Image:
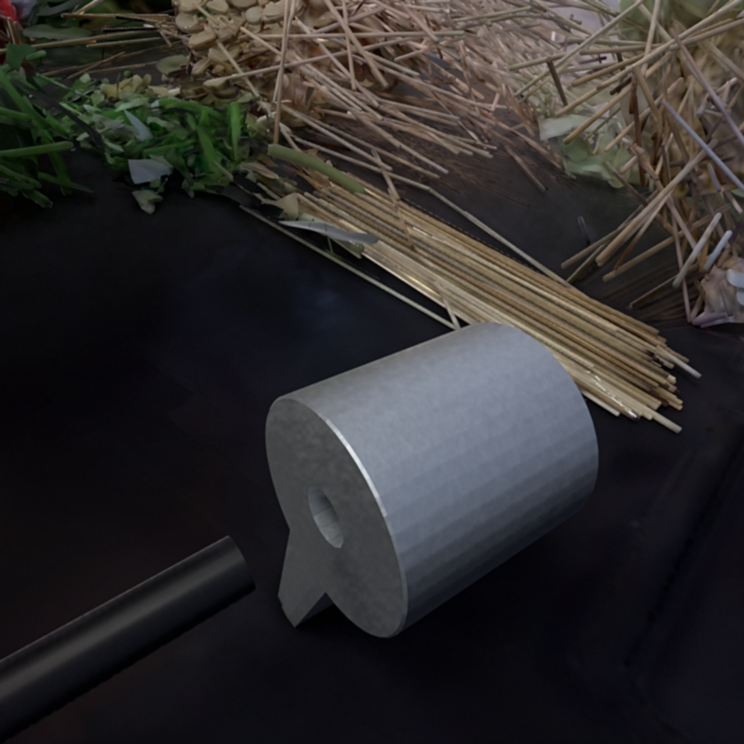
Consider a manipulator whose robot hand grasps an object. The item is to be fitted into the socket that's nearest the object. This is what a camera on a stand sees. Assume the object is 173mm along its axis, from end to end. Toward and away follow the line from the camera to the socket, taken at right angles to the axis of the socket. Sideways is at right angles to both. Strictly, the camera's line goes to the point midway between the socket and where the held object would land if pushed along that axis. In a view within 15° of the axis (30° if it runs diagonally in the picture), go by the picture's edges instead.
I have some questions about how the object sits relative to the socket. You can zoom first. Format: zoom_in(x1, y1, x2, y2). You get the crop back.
zoom_in(10, 314, 440, 744)
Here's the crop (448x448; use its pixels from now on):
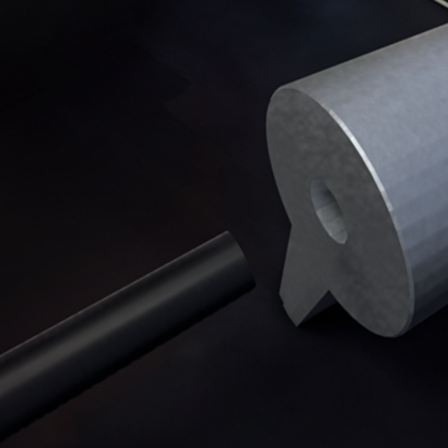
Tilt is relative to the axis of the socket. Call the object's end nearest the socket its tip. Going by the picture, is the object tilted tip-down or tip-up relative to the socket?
tip-up
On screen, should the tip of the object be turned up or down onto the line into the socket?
down
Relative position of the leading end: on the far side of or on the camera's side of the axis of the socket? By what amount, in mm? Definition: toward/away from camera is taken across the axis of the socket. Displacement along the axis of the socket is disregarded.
0 mm
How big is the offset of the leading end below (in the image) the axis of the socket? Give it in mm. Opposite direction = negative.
+1
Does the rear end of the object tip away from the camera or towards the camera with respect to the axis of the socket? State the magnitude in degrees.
away, 4°
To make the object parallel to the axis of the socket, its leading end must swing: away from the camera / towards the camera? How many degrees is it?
away, 4°
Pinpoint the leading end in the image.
(241, 259)
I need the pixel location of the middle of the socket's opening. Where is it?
(328, 211)
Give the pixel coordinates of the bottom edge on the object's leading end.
(255, 288)
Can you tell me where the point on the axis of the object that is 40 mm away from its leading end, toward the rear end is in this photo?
(23, 384)
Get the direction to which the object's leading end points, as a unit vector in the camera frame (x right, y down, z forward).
[0.81, -0.38, 0.44]
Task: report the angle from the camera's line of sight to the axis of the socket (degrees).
70°
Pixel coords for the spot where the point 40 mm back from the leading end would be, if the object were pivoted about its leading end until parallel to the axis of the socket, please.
(16, 375)
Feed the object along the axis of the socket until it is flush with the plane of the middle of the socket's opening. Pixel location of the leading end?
(329, 213)
